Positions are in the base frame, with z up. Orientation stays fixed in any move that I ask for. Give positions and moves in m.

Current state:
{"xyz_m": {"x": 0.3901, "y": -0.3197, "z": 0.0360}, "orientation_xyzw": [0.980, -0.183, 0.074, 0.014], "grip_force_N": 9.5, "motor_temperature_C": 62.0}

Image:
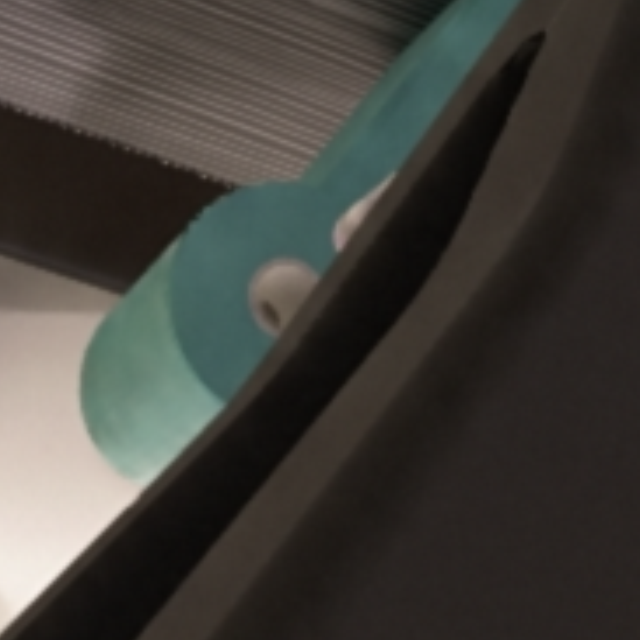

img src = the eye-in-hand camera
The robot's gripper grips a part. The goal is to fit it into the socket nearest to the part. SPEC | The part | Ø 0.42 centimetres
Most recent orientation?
[0.980, -0.183, 0.074, 0.014]
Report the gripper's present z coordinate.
0.0360 m
